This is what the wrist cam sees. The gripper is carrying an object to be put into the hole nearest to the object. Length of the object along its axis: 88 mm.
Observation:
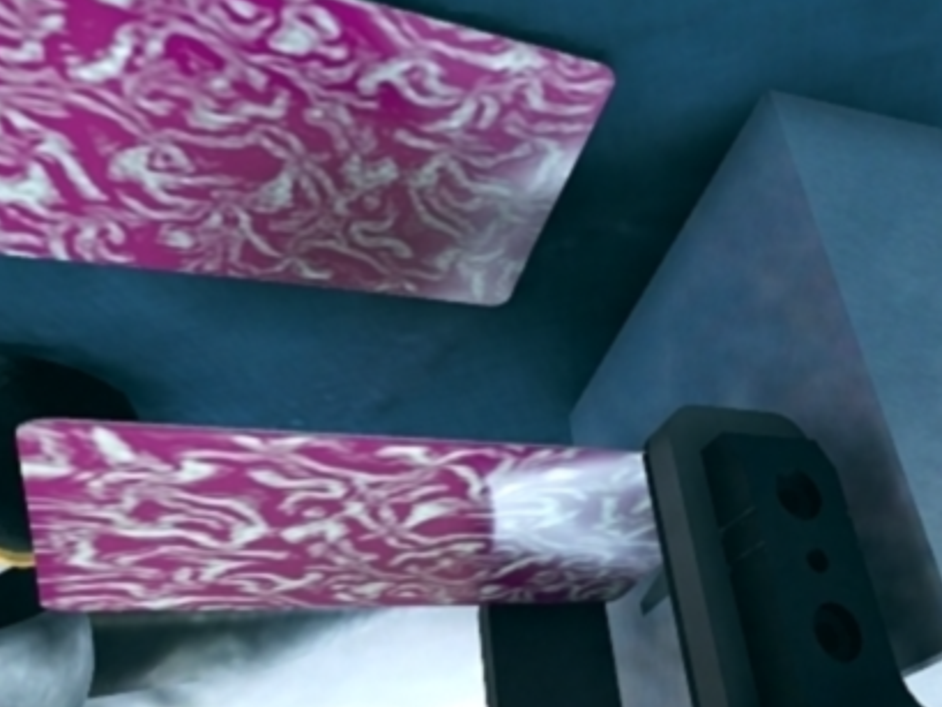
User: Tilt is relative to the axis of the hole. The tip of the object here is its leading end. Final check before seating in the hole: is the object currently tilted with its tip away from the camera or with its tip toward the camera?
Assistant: It is tilted with its tip 6° away from the camera.
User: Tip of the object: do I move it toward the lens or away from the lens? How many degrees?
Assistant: Toward the lens, 6°
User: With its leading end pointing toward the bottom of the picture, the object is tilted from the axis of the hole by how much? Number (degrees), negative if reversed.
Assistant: 2
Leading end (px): [692, 539]
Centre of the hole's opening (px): [710, 537]
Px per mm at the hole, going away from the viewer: 2.9
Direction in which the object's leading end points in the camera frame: [0.86, 0.08, 0.51]
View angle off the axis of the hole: 62 degrees
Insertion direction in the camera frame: [0.91, 0.04, 0.42]
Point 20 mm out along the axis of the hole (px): [596, 540]
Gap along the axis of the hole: 3.3 mm
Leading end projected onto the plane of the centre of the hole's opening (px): [710, 538]
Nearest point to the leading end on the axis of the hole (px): [692, 538]
